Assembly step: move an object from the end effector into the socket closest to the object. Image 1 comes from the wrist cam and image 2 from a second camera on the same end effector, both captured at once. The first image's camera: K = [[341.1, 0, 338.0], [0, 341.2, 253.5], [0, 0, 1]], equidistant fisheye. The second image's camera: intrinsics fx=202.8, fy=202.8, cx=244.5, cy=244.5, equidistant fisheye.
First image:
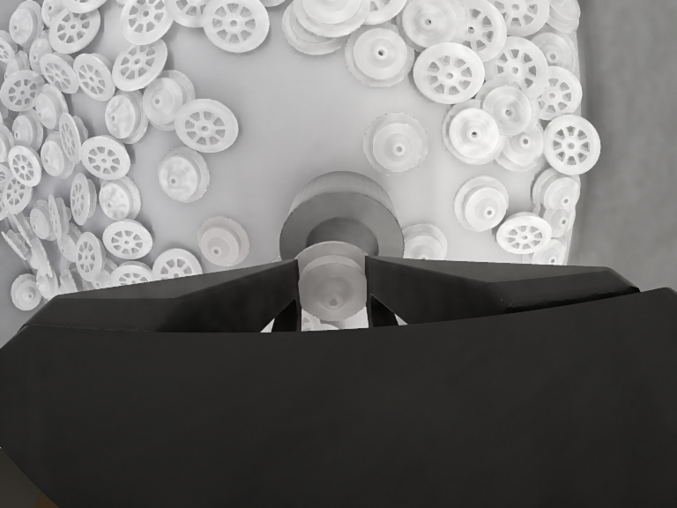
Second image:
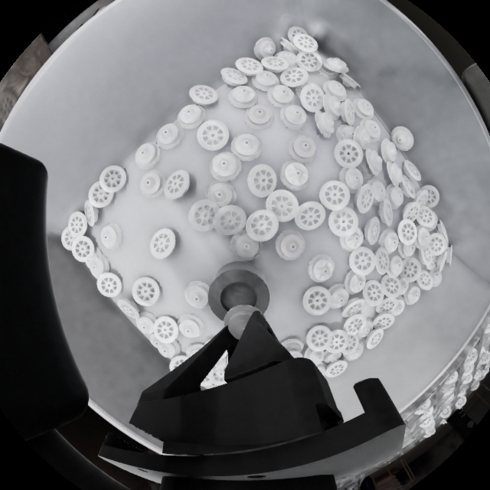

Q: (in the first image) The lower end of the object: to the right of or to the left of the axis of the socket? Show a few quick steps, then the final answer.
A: Leading end at (332, 280), socket at (341, 251)
Gap along the axis ≈ 30.1 mm
Pushed straight in, it lands at (336, 237)
Its miss has a component of 6.3 px to the left
Scale that way ≈ 2.55 px/mm
Offset = 6.3 / 2.55 = 2.5 mm
=> left

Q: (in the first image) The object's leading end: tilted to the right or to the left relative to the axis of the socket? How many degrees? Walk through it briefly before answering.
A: Leading end at (332, 280)
10 mm back along its center line: (333, 299)
If it were straight, that would be at (331, 299)
The difference has a component of 2.1 px to the right
At about 3.5 px/mm, that's 2.1 / 3.5 = 0.6 mm
Its back end leans asin(0.6 / 10) = 3° that way, so its leading end points to the left
=> 3° left

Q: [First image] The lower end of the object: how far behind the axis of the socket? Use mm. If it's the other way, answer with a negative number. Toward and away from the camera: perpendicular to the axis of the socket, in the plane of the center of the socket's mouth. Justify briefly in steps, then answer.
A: The first image: leading end at (332, 280), socket at (341, 251)
The second image: leading end at (244, 322), socket at (238, 299)
Let g be the gap along the axis, d the offset away from the first image's camera, and s the offset to the right in the first image
s ≈ -2.5 mm
In the first image it looks 9.1 mm out along the axis: 0.48 g + 0.88 d + 0.02 s = 9.1
In the second image it looks 15.6 mm out along the axis: 0.4 g - 0.78 d + 0.47 s = 15.6
Solving: g = 30.1 mm, d = -6.0 mm
=> -6.0
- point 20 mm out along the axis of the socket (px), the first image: (340, 278)
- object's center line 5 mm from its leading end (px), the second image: (244, 326)
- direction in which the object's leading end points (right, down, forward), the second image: [0.04, -0.19, 0.98]
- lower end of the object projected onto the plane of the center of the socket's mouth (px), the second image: (244, 303)
